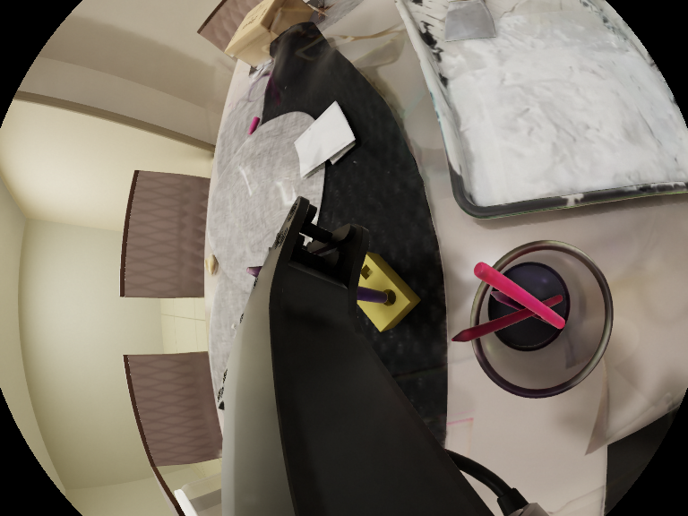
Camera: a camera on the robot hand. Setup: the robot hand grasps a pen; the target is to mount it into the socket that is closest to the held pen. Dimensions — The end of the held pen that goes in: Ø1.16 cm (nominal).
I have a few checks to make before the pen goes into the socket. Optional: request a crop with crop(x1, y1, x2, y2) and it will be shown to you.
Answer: crop(330, 260, 430, 360)
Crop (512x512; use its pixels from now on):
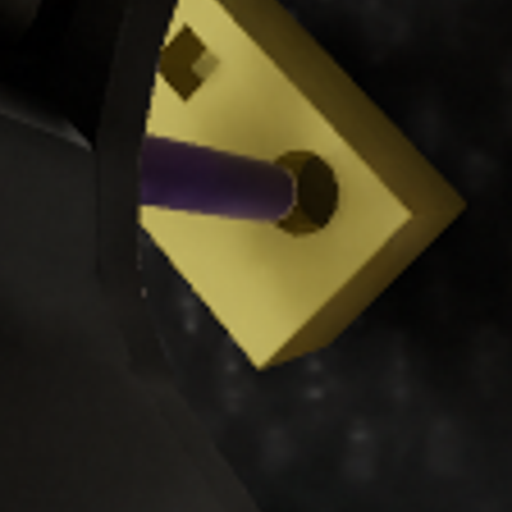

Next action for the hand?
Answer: Tilt the pen's rear end 7.6 degrees toward the bottom of the picture, pivoting on its leading end. Move the pen 2.9 mm nearer to the camera. Then push it straight in.

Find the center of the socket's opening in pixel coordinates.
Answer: (299, 192)

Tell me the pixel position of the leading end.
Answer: (276, 193)

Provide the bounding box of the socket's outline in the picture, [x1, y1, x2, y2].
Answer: [260, 149, 338, 235]

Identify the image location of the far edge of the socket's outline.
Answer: (260, 196)

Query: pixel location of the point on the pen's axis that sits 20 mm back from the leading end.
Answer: (219, 183)

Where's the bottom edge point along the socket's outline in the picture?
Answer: (303, 236)

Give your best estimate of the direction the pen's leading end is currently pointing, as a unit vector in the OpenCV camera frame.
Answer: [0.62, 0.21, 0.76]

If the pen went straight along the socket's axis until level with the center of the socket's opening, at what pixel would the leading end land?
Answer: (285, 192)

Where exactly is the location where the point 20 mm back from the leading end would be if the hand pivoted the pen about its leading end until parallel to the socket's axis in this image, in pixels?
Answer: (223, 199)
